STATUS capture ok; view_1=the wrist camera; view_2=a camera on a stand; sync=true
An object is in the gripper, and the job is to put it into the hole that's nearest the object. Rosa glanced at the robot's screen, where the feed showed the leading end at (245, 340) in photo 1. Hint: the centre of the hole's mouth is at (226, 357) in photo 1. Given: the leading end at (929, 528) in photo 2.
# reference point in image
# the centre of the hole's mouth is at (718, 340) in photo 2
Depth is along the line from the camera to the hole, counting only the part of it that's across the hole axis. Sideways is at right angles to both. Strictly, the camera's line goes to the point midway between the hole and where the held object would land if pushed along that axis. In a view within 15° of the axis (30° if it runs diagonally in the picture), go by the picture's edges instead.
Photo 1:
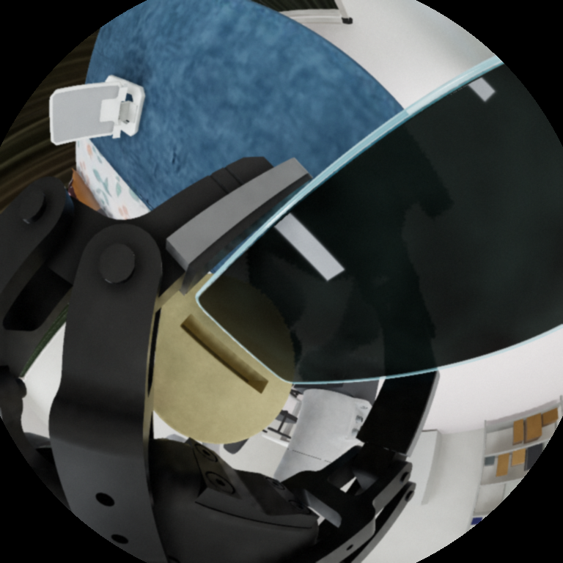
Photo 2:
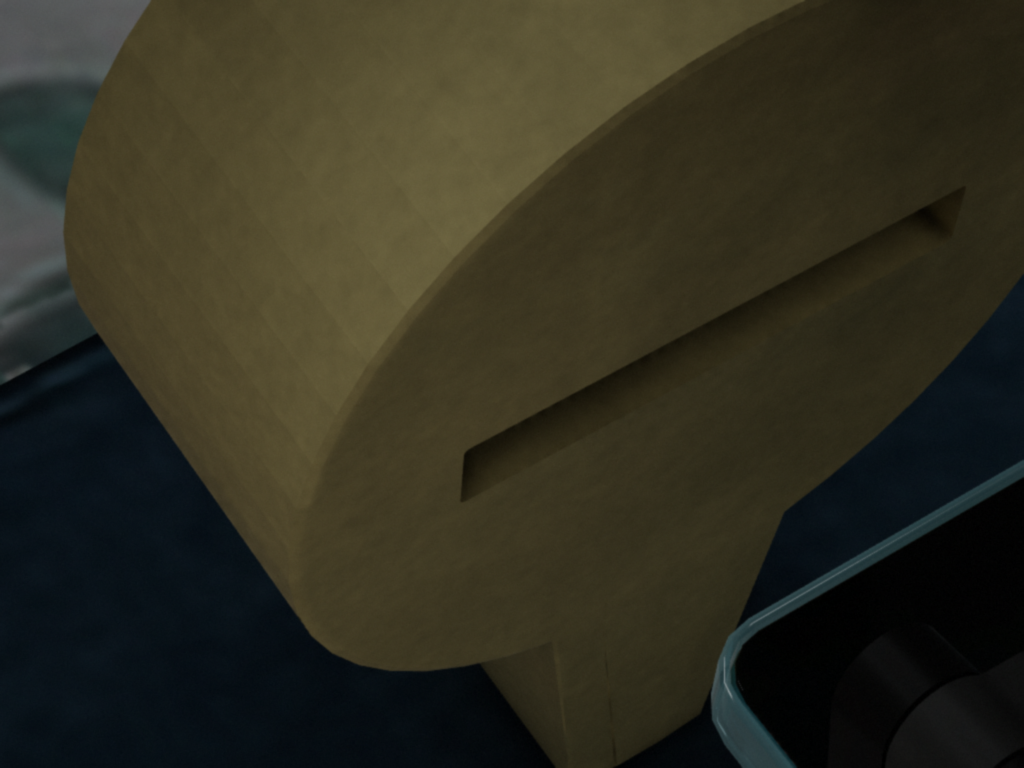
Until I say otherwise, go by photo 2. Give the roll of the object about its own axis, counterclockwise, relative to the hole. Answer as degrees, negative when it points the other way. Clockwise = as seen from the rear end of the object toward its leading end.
-1

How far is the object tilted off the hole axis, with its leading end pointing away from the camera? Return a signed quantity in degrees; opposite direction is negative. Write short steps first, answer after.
If it were straight, the object would be seen about 71° from end-on
It's seen about 70° from end-on
Its rear end leans 71 - 70 = 1° toward the camera, so its leading end points away from the camera
So: 1

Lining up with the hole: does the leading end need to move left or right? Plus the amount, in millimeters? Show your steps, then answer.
Leading end at (929, 528), hole at (718, 340)
Gap along the axis ≈ 35.4 mm
Pushed straight in, it lands at (763, 330)
Its miss has a component of 41.3 px right
Scale that way ≈ 7.76 px/mm
Offset = 41.3 / 7.76 = 5.3 mm
So: Left, 5.3 mm

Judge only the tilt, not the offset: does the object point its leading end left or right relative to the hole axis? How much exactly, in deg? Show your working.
Leading end at (929, 528)
10 mm back along its center line: (979, 587)
If it were straight, that would be at (979, 588)
The difference has a component of 1.0 px right
At about 8.1 px/mm, that's 1.0 / 8.1 = 0.1 mm
Its rear end leans asin(0.1 / 10) = 1° that way, so its leading end points left
So: Left, 1°

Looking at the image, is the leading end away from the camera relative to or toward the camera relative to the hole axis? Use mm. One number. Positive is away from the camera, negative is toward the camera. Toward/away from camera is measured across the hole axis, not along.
6.6

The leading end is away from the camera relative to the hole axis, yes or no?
Yes

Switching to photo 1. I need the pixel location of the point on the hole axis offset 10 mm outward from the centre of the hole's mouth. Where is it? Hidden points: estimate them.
(232, 356)

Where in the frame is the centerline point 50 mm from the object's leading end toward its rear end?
(306, 323)

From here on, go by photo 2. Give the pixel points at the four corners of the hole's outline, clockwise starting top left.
(464, 451), (967, 184), (951, 239), (460, 504)

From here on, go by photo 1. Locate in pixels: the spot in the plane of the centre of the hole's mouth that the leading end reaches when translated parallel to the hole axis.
(221, 346)

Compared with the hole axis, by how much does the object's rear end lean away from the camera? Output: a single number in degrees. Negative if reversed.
-1
